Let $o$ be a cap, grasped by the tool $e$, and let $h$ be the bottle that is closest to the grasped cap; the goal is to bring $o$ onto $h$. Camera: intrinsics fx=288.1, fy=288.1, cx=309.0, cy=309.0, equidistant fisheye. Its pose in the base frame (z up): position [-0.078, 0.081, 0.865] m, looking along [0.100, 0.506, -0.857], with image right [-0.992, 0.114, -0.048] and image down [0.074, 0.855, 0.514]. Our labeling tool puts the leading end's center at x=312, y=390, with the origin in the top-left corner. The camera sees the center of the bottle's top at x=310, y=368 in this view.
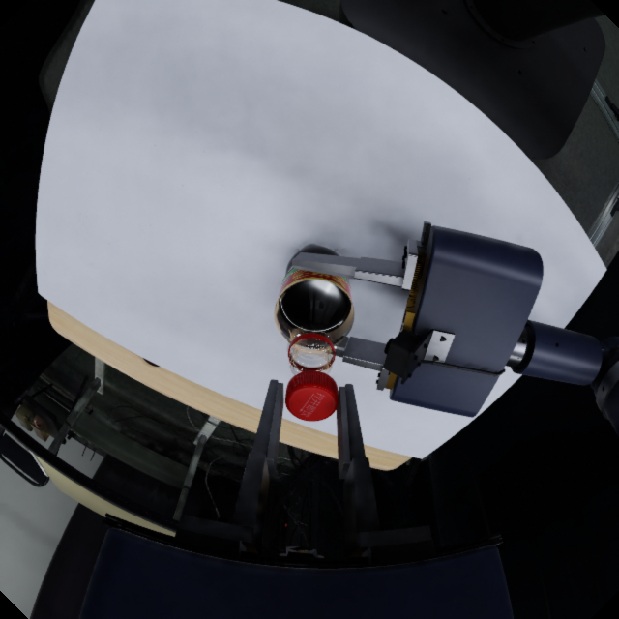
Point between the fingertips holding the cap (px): x=310, y=394
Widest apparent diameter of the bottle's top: 41 px
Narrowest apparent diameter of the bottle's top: 30 px
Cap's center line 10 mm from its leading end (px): x=311, y=401
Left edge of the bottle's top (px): x=289, y=366
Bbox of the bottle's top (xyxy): [289, 352, 331, 382]
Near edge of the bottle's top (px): x=311, y=352
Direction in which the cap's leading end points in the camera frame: [0.03, -0.42, 0.91]
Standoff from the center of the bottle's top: 13.1 mm
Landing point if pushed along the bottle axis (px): x=313, y=374
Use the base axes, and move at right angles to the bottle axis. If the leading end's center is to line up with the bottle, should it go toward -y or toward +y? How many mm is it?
5.9 mm -y
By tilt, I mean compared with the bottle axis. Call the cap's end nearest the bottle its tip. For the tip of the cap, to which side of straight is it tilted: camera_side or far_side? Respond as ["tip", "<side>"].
["tip", "far_side"]
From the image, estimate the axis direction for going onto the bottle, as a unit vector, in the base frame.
[0.00, 0.00, -1.00]
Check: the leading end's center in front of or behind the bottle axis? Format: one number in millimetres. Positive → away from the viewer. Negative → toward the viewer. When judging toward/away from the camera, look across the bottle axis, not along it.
+5.7
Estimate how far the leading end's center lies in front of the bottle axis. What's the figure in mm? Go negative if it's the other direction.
-5.7
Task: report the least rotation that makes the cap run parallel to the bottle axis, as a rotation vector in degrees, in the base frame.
[-6, 2, 0]
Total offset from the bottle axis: 5.9 mm
